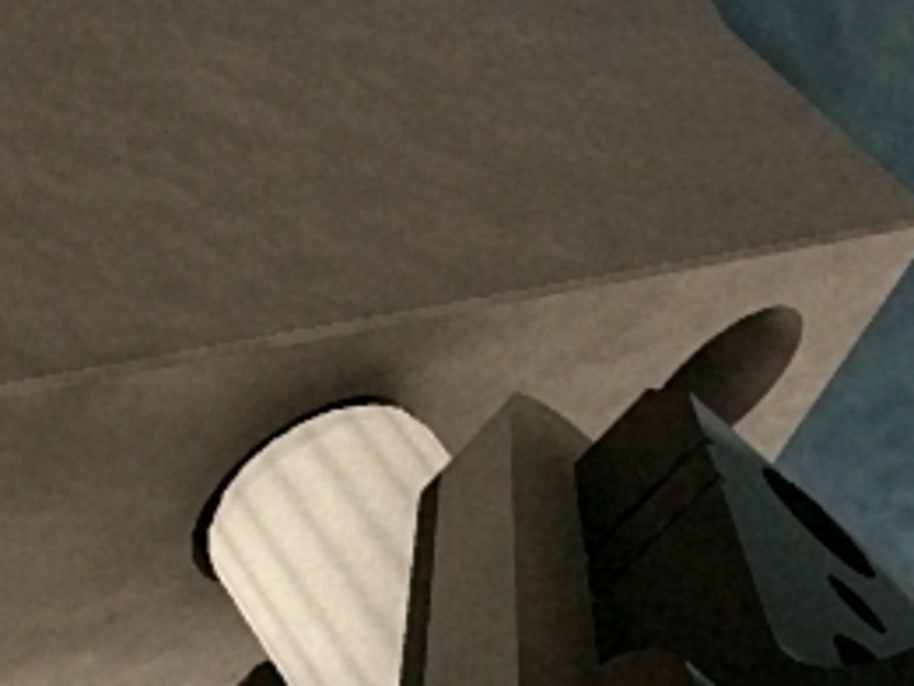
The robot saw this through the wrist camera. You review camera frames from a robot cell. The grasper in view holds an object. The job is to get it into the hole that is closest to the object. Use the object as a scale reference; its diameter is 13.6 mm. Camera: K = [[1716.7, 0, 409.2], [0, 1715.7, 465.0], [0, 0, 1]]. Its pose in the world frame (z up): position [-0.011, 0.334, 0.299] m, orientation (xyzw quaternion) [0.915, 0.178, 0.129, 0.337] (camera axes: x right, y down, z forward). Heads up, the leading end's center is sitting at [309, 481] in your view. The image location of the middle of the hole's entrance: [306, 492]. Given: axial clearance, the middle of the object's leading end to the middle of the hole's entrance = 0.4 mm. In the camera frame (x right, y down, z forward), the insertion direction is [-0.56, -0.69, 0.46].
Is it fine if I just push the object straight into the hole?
No. Tilt the object's back end 2.2 degrees to the right, pivoting on its leading end. Shift the object 1.6 mm further from the camera. Then guide it straight in.
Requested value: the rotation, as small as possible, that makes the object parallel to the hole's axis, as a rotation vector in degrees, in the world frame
[-1, 2, 1]
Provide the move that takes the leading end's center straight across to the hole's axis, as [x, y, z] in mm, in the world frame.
[0.7, -1.5, -0.4]
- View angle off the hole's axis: 61.4 degrees
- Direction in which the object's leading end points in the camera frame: [-0.52, -0.71, 0.47]
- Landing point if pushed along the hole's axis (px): [305, 476]
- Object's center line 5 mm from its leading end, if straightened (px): [359, 547]
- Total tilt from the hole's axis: 2.3 degrees
